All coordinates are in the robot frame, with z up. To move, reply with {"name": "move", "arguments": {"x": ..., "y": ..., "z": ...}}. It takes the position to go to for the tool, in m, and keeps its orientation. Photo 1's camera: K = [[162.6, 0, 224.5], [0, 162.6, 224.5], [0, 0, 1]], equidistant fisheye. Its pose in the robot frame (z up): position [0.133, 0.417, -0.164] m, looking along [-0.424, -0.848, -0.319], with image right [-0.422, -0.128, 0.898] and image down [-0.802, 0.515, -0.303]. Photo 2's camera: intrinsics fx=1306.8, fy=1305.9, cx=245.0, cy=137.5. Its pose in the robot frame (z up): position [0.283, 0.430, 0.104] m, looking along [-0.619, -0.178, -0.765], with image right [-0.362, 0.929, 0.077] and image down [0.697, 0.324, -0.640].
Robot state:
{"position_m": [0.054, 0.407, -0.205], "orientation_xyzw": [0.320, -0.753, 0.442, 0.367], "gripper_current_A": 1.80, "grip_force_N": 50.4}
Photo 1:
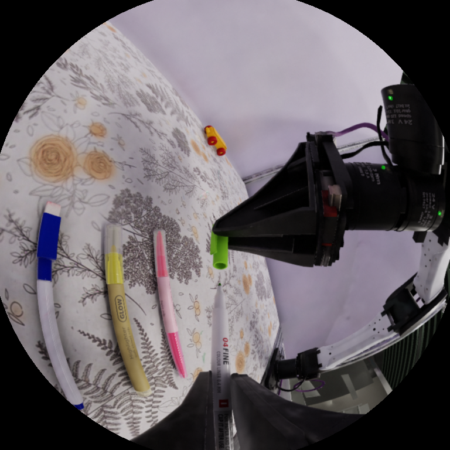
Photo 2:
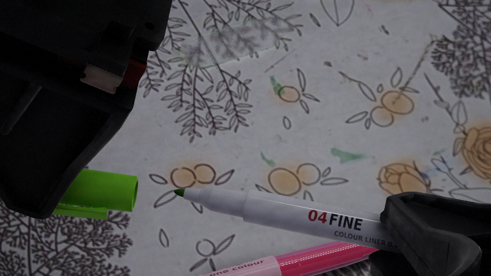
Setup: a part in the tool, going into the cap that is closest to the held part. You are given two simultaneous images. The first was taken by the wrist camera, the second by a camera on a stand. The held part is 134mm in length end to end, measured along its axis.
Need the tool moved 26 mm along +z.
{"name": "move", "arguments": {"x": 0.054, "y": 0.407, "z": -0.179}}
